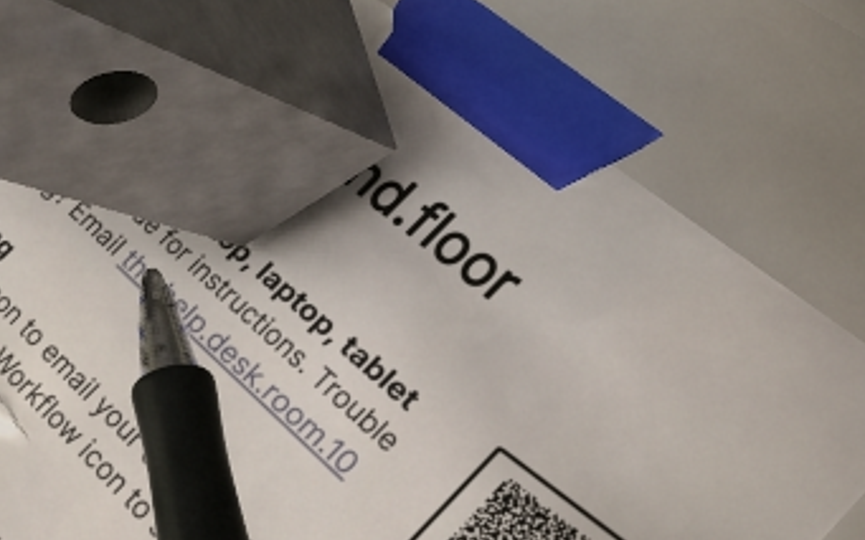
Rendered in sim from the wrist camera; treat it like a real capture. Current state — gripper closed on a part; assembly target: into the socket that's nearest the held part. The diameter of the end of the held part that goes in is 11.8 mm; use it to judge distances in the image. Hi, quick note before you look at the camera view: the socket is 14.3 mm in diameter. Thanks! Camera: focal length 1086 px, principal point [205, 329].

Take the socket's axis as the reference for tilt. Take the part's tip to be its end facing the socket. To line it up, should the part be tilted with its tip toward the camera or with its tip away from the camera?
Tilt it 6.2° with its tip toward the camera.
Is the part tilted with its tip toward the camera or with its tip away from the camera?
It's tilted 6.2° with its tip away from the camera.
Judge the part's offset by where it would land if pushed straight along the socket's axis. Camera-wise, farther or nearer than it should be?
Nearer
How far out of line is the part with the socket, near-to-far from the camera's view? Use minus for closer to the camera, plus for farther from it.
-3.9 mm
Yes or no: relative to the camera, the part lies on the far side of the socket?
No
